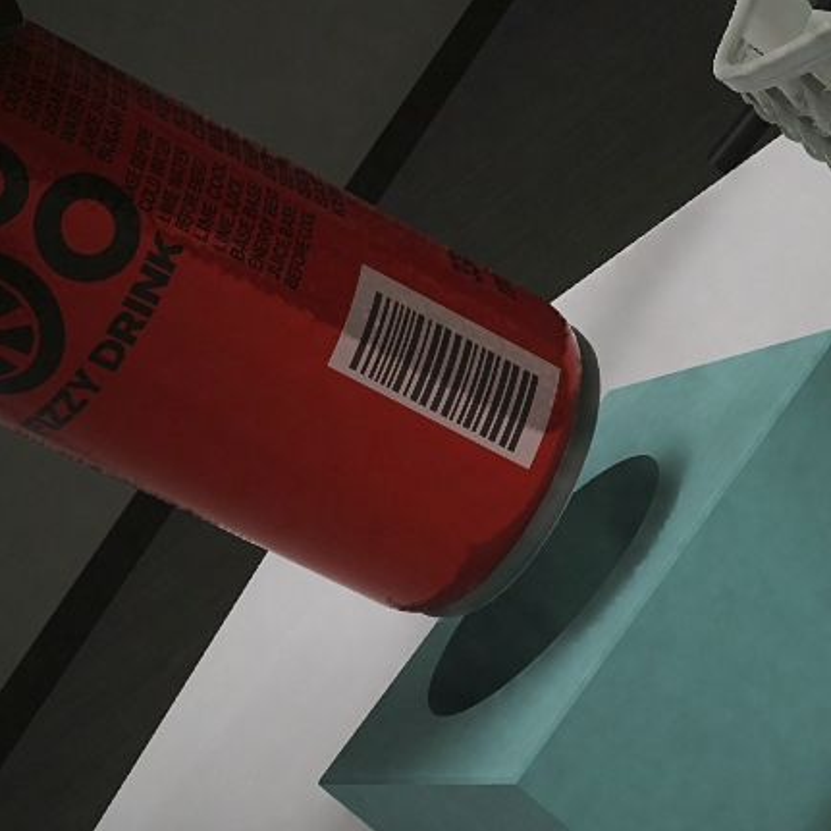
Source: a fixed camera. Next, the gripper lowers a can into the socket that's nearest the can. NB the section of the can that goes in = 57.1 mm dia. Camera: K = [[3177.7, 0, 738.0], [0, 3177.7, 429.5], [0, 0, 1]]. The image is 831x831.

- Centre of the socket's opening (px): [542, 583]
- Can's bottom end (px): [510, 475]
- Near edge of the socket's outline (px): [576, 615]
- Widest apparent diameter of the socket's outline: 336 px
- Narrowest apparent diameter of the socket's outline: 90 px
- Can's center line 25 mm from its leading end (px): [384, 411]
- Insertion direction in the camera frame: [0.71, 0.64, 0.28]
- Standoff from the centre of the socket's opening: 20.3 mm
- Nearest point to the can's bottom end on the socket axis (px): [455, 508]
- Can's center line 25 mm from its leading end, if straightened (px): [398, 378]
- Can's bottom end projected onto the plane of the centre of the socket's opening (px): [598, 553]
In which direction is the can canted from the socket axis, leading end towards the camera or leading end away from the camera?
Away
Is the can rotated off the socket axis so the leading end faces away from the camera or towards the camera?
Away
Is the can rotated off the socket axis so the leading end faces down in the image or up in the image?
Up
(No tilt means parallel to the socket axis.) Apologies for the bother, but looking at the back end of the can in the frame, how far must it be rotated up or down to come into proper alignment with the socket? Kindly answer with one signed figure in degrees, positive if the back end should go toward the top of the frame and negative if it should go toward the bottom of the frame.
+13°
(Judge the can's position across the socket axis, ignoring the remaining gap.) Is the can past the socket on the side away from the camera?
No
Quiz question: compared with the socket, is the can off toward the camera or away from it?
Toward it
